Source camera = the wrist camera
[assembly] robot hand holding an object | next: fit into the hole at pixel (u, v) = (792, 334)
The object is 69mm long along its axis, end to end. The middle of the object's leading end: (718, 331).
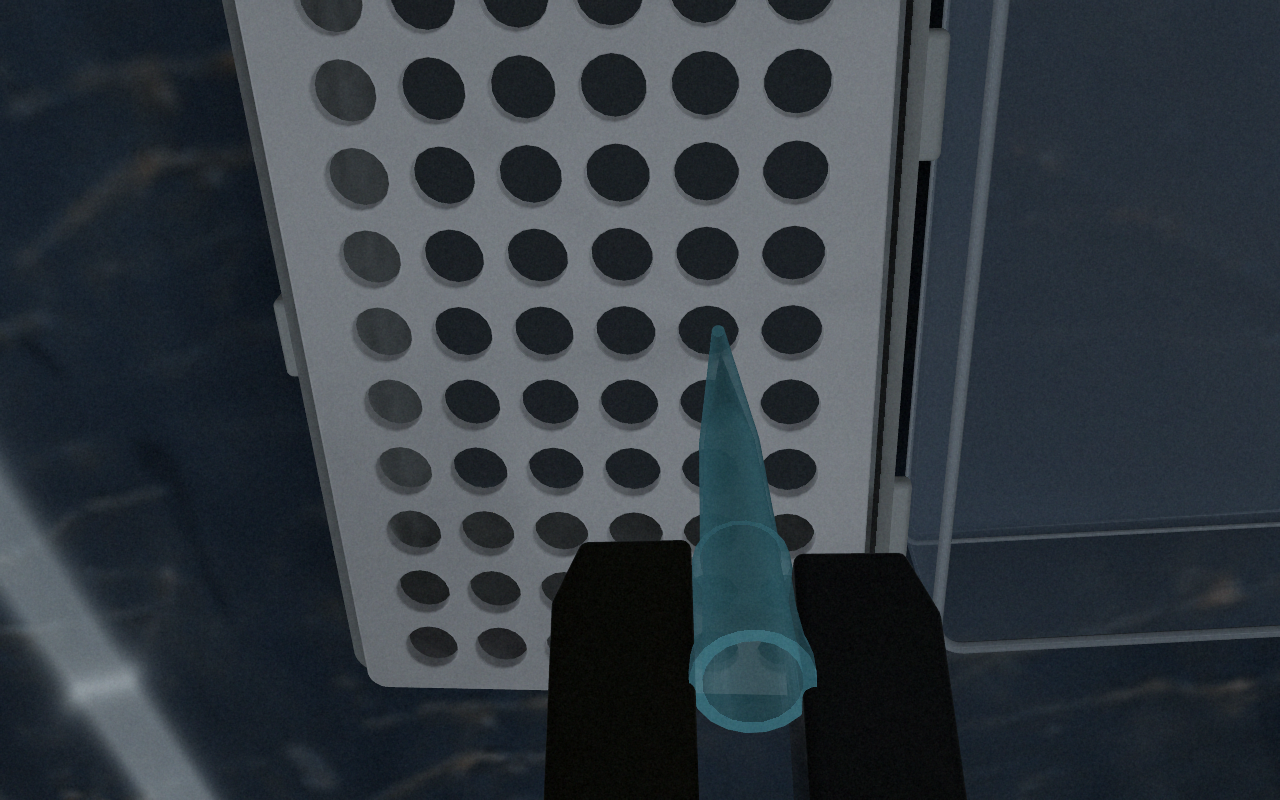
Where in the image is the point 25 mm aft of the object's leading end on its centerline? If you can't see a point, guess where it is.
(726, 417)

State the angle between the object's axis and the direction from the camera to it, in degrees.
21.6

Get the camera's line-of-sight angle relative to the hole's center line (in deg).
26.4

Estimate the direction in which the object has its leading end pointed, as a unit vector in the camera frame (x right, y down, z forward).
[0.02, -0.42, 0.91]

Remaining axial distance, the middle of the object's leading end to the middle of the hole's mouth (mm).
1.6 mm

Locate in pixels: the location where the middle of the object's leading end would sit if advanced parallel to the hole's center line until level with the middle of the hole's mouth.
(718, 325)

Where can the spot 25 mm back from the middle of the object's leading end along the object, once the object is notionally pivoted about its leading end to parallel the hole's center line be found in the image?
(714, 434)

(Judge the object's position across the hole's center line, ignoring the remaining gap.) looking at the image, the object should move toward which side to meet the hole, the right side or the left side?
the right side

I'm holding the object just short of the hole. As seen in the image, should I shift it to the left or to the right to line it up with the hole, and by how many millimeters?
To the right, 9.2 mm

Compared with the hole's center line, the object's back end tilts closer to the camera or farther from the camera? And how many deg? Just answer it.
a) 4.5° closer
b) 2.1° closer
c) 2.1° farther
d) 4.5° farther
a

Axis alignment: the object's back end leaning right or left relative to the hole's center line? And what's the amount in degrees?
3.1° right

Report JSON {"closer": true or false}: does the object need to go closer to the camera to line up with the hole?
{"closer": false}
